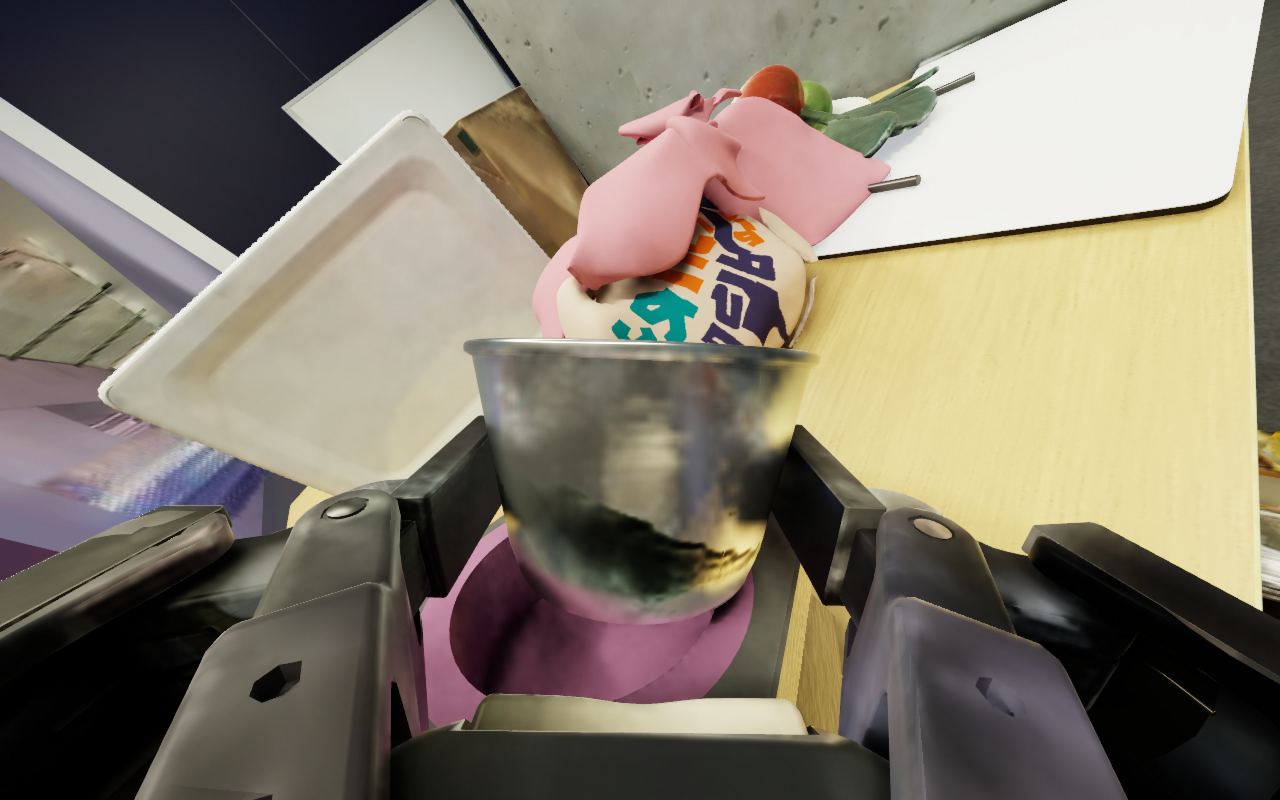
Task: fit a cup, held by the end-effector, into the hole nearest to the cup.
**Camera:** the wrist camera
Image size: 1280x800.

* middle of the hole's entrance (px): (589, 570)
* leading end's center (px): (634, 553)
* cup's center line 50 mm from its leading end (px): (641, 360)
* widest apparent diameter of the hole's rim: 281 px
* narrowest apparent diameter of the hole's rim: 197 px
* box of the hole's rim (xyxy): [450, 499, 720, 710]
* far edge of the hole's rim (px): (583, 503)
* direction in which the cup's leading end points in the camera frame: [-0.04, 0.99, 0.09]
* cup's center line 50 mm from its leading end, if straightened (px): (607, 365)
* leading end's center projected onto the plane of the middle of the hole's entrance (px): (637, 577)

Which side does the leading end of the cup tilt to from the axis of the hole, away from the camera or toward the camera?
toward

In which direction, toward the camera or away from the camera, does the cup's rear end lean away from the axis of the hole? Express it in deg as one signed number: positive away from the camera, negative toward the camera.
9.7

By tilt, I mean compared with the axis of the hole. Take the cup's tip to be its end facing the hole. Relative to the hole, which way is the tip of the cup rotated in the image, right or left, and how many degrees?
Left, 10.7 degrees

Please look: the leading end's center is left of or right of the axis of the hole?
right

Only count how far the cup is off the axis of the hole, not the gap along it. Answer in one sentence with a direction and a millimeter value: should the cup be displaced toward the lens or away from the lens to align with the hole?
It should be displaced 6.8 mm away from the lens.
